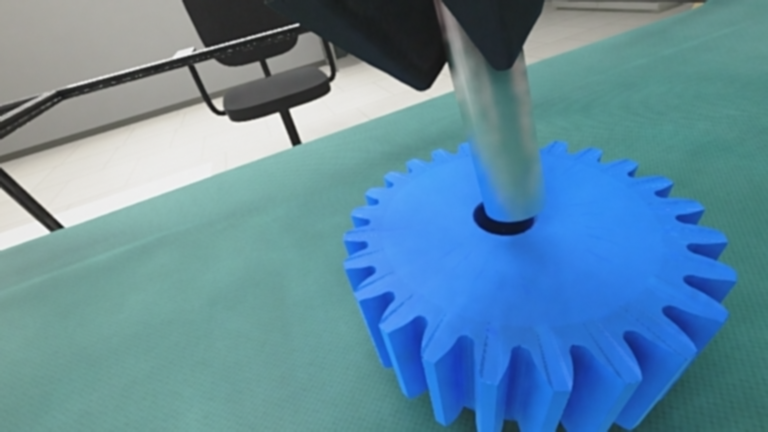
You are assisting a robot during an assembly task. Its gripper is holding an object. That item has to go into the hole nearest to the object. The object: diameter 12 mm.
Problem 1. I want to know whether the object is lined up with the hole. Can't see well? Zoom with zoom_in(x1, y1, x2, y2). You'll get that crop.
zoom_in(390, 0, 710, 320)
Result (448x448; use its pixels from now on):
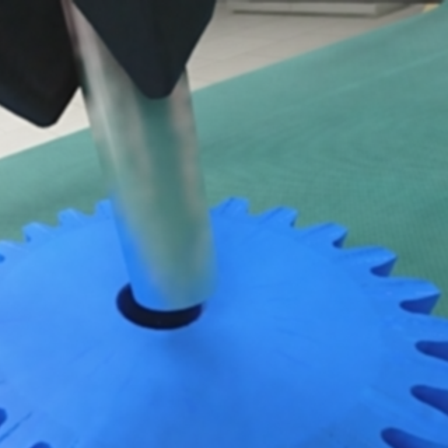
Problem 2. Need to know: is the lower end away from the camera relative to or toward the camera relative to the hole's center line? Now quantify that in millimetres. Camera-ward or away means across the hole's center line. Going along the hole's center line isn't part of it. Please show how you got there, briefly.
Lower end at (175, 289), hole at (159, 301)
Gap along the axis ≈ 8.4 mm
Pushed straight in, it lands at (172, 330)
Its miss has a component of 28.7 px toward the camera
Scale that way ≈ 3.95 px/mm
Offset = 28.7 / 3.95 = 7.3 mm
So: Toward, 7.3 mm
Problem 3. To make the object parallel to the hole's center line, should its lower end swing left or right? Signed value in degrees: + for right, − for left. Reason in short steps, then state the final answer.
Lower end at (175, 289)
20 mm back along its center line: (148, 159)
If it were straight, that would be at (186, 160)
The difference has a component of 38.5 px left
At about 8.53 px/mm, that's 38.5 / 8.53 = 4.5 mm
Its back end leans asin(4.5 / 20) = 13° that way, so its lower end points right
So: -13
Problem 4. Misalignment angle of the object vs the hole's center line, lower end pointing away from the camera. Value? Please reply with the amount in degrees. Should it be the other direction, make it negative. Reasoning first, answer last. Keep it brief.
If it were straight, the object would be seen about 52° from end-on
It's seen about 59° from end-on
Its back end leans 59 - 52 = 7° away from the camera, so its lower end points toward the camera
So: -7
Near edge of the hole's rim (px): (157, 327)
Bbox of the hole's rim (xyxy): [119, 277, 201, 327]
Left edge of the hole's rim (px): (119, 298)
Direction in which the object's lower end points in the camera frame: [0.35, 0.83, 0.43]
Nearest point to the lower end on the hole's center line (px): (161, 261)
